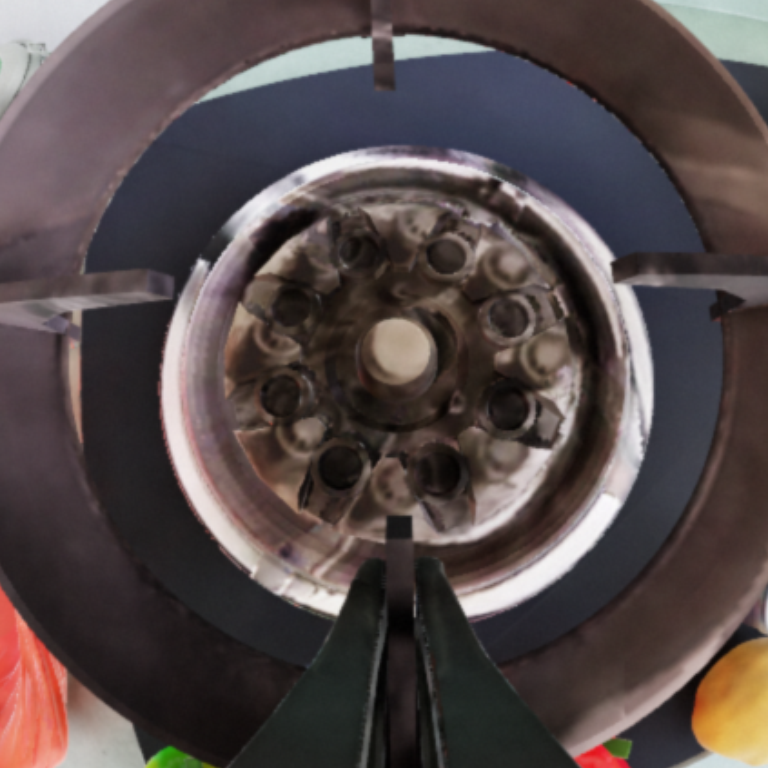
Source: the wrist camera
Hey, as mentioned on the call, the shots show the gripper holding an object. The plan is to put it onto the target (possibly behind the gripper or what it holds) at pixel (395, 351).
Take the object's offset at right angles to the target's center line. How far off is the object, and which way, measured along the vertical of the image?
4 mm toward the bottom
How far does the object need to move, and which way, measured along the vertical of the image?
4 mm toward the top
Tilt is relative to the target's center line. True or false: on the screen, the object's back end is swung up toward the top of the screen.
False
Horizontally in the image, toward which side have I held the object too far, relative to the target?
The right.
